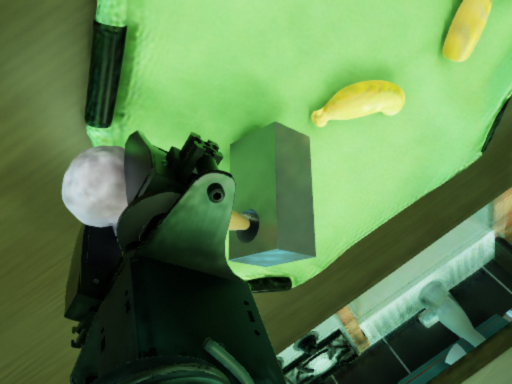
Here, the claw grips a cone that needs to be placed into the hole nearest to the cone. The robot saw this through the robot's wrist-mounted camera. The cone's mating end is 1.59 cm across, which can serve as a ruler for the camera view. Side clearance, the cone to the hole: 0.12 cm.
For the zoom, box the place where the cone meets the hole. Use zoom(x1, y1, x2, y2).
zoom(200, 190, 300, 290)
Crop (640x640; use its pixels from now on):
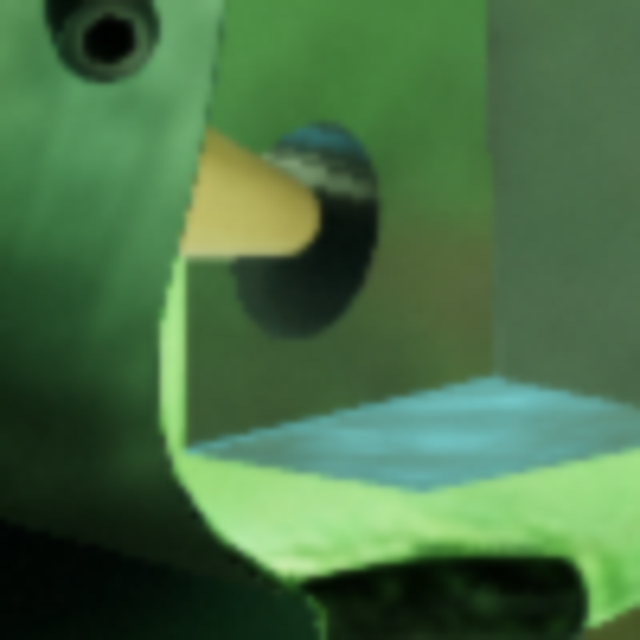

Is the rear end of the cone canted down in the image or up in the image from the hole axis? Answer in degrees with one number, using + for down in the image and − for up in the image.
-1

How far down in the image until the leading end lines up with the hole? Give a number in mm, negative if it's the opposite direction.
1

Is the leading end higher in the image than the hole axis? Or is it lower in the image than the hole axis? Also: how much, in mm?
1 mm higher

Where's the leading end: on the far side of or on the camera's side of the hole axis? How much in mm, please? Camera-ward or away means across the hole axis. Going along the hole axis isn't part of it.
4 mm to the camera's side

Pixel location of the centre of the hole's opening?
(303, 230)

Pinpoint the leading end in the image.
(310, 223)

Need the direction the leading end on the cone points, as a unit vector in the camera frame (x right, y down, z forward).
[0.78, 0.25, 0.58]

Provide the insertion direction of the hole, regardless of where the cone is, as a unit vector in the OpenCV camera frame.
[0.74, 0.22, 0.64]

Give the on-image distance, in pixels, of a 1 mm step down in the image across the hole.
12.2

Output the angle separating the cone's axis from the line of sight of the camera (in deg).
54

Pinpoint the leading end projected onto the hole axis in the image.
(280, 225)

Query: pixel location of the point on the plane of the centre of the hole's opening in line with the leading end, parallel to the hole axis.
(333, 229)
